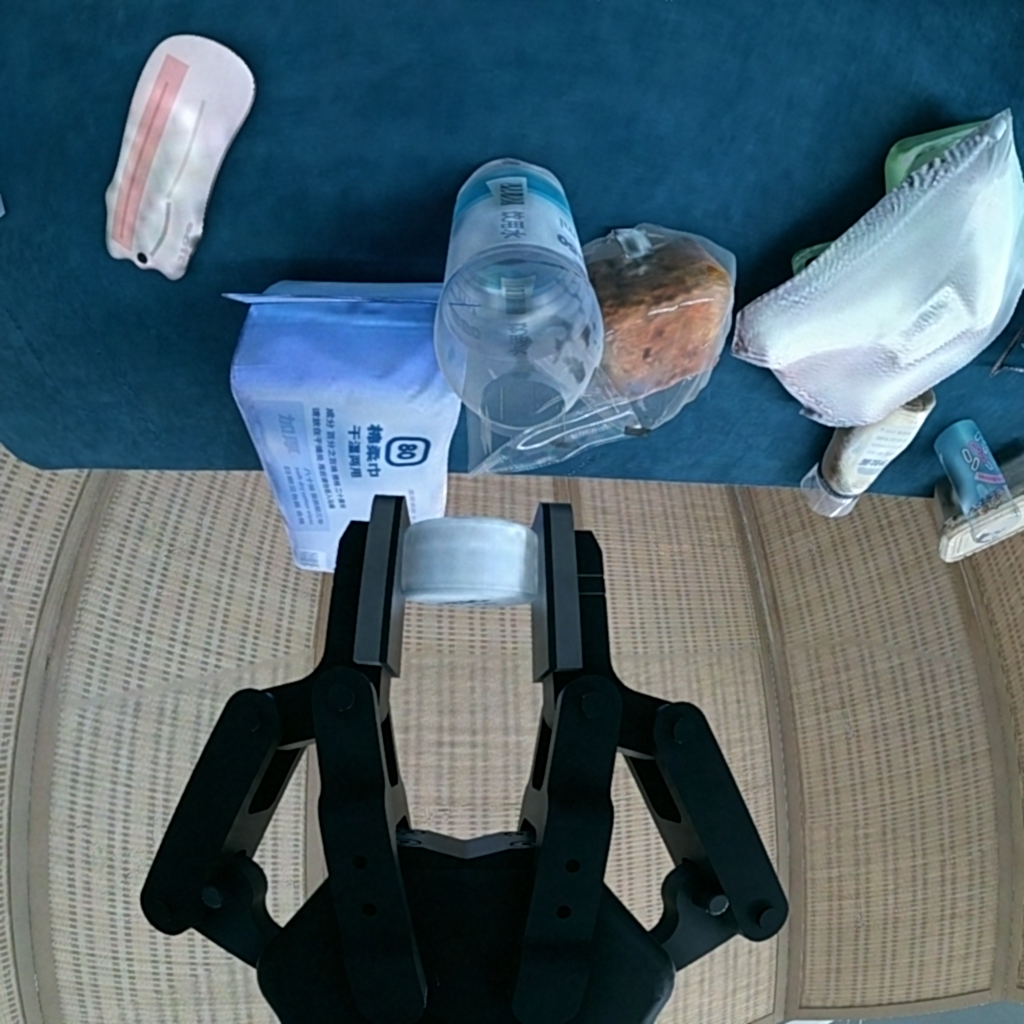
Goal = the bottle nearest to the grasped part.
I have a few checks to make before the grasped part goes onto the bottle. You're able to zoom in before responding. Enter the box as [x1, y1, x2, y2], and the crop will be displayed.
[300, 300, 740, 740]
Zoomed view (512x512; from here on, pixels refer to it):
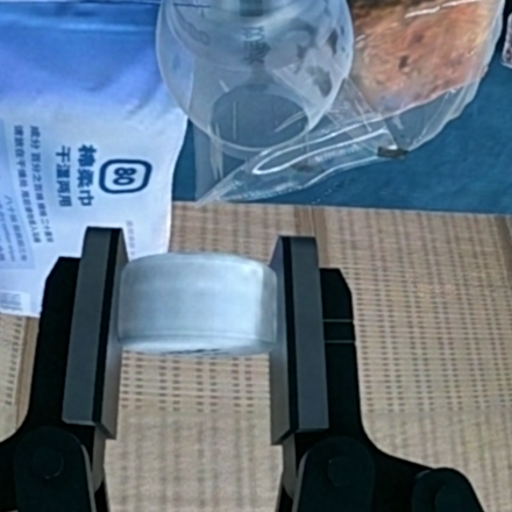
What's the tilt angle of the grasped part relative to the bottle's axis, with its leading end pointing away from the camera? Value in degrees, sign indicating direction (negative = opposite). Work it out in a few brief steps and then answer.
If it were straight, the grasped part would be seen about 62° from end-on
It's seen about 77° from end-on
Its rear end leans 77 - 62 = 15° away from the camera, so its leading end points toward the camera
Final answer: -15
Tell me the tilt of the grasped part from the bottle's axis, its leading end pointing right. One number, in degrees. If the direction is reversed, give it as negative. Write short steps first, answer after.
Leading end at (198,269)
10 mm back along its center line: (197,320)
If it were straight, that would be at (198,316)
The difference has a component of 1.8 px left
At about 5.2 px/mm, that's 1.8 / 5.2 = 0.3 mm
Its rear end leans asin(0.3 / 10) = 2° that way, so its leading end points right
Final answer: +2
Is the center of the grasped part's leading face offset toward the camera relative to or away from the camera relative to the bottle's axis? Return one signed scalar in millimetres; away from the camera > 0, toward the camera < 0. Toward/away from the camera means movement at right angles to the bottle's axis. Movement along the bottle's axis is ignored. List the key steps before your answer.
Leading end at (198,269), bottle at (261,166)
Gap along the axis ≈ 33.5 mm
Pushed straight on, it lands at (201,140)
Its miss has a component of 27.5 px toward the camera
Scale that way ≈ 2.69 px/mm
Offset = 27.5 / 2.69 = 10.2 mm
Final answer: -10.2
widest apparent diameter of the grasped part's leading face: 154 px
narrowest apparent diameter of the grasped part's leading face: 36 px
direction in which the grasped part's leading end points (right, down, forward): [0.01, -0.96, 0.27]
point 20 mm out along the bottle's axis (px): (264,237)
